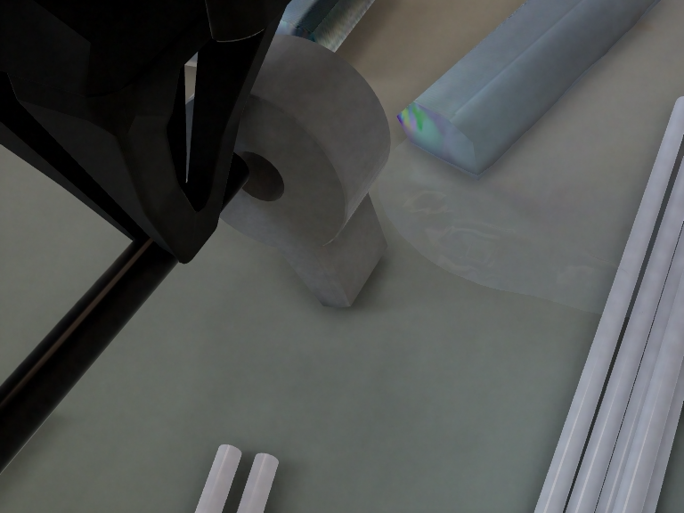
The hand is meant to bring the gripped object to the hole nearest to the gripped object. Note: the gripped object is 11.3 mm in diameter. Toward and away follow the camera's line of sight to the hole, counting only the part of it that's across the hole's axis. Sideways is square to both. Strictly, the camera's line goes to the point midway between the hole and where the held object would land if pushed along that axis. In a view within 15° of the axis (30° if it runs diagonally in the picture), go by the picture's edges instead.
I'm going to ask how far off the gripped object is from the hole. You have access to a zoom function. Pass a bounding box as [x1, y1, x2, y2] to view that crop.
[120, 50, 330, 260]
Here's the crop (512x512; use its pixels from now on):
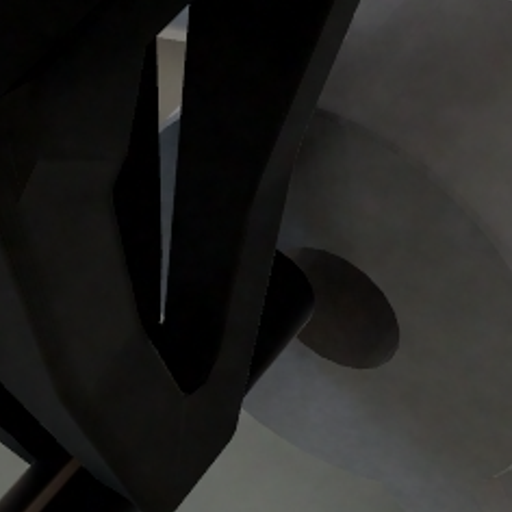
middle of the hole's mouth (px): (332, 309)
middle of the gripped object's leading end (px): (269, 284)
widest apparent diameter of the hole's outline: 153 px
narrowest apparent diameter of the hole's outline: 93 px
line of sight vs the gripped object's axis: 52°
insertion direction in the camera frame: [0.44, -0.67, 0.60]
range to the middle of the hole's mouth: 21.6 cm
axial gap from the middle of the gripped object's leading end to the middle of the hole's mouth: 0.3 mm
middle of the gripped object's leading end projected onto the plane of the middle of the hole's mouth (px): (270, 283)

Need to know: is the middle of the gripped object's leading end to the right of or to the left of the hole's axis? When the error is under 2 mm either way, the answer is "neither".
left

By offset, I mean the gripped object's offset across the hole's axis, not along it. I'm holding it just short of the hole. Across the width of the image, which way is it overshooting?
To the left.

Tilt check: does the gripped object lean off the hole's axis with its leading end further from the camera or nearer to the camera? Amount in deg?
1° further

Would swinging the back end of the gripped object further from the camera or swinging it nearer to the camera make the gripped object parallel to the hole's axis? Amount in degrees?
1° further
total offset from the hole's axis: 7.7 mm
